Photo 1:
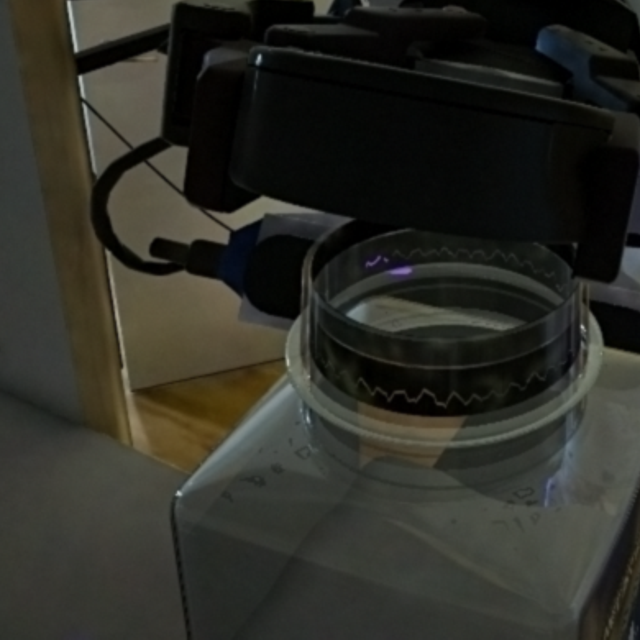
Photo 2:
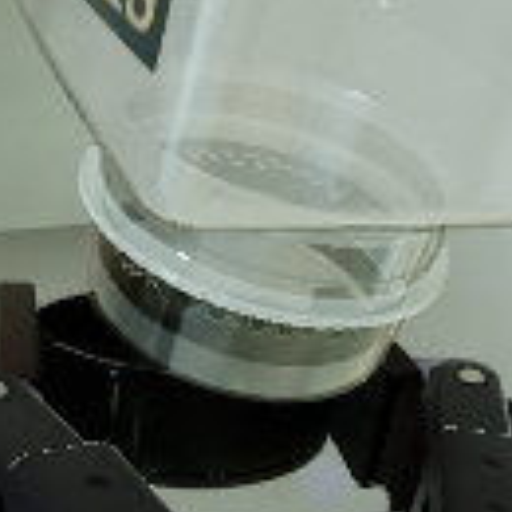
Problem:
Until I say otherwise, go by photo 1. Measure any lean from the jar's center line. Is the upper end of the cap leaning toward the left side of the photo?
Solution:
No

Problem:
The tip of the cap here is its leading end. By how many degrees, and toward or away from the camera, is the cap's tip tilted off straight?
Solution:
20.7 degrees, toward the camera.

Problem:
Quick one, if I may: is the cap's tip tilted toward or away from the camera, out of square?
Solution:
Toward

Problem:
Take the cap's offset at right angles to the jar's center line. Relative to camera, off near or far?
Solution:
Near

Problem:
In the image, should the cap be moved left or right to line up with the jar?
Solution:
Right

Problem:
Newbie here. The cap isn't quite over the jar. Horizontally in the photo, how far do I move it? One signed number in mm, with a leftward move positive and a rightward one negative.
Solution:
-5.1 mm

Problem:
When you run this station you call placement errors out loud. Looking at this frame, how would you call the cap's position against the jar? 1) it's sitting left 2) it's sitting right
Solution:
1
